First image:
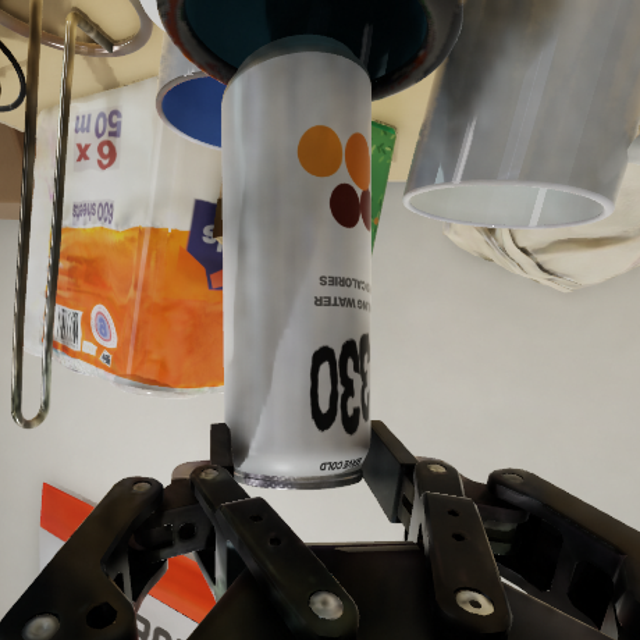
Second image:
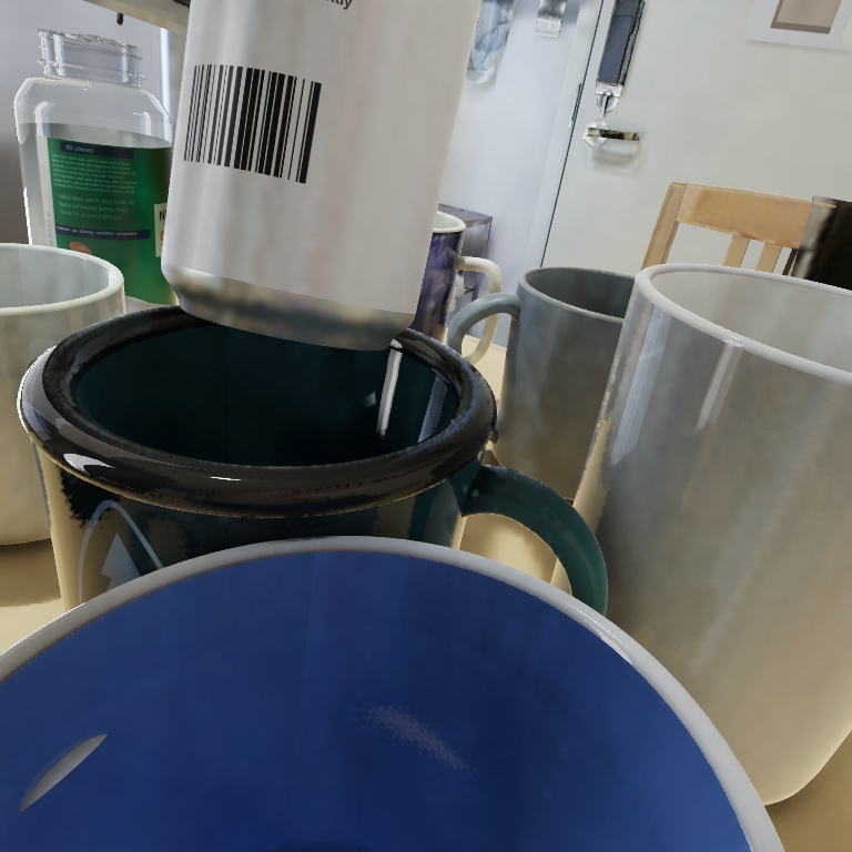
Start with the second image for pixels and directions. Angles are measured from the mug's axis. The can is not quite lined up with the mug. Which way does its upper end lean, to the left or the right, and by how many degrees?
To the right, 6.4°

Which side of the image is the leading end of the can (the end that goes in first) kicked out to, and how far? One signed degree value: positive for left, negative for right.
6.4°

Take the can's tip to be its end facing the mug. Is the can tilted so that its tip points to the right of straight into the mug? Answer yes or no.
no

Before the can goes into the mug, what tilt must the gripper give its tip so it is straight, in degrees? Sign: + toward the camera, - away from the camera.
-13.9°

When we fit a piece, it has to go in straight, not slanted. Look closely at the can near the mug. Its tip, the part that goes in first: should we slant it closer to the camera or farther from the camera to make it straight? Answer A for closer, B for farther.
B

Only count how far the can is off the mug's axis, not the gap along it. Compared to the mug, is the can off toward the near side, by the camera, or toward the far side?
Toward the near side, 3.3 mm.

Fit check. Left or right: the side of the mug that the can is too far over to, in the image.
Right

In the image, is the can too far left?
No
